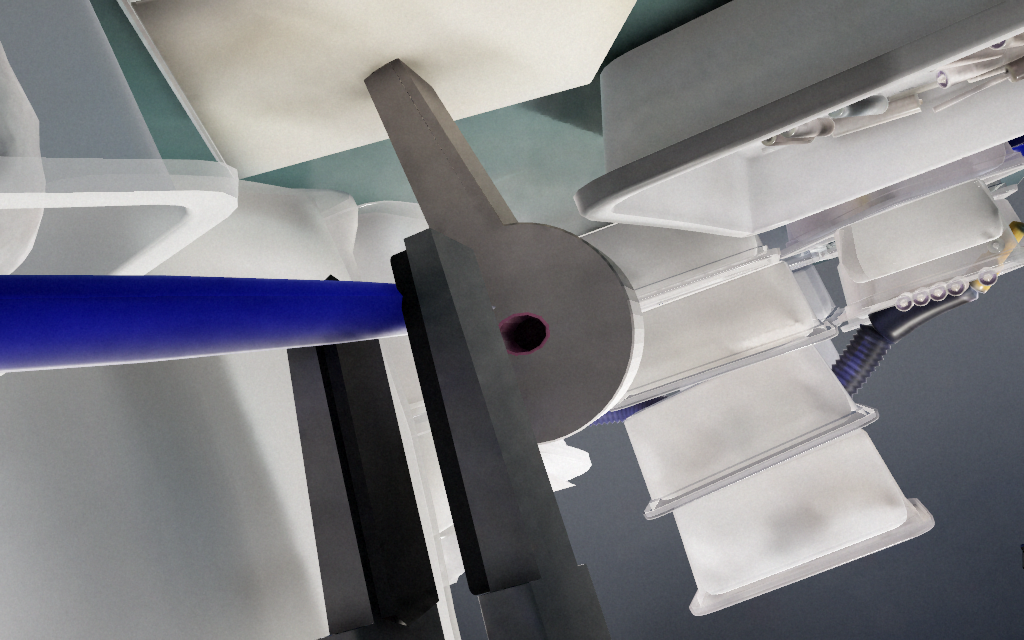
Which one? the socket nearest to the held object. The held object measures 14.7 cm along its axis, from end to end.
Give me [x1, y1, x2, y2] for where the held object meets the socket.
[450, 250, 570, 370]
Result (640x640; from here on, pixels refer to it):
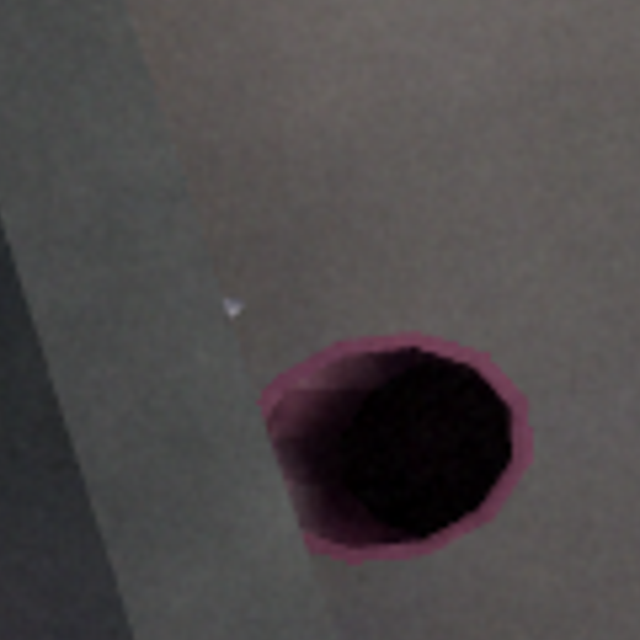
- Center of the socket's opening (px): [382, 447]
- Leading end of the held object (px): [232, 307]
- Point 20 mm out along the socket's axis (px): [262, 449]
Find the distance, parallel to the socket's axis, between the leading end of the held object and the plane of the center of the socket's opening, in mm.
Hard to tell when looking along the axis: about 8 to 28 mm. A side view would help.
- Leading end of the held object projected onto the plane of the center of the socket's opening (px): [387, 323]
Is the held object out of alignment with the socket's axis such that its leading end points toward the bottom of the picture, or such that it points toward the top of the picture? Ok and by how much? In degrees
Can't tell exactly from this view: probably between 14.0° up and 28.0° down. I'd look again from closer, or from another side.
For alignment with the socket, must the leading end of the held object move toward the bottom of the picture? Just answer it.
Yes
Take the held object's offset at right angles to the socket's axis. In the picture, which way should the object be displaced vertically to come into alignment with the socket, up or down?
Down
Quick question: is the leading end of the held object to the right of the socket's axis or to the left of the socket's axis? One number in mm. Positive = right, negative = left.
0
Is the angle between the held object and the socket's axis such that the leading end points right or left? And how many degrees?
Hard to tell from this view: somewhere between 5.0° left and 36.0° right. A closer look or another angle would help.
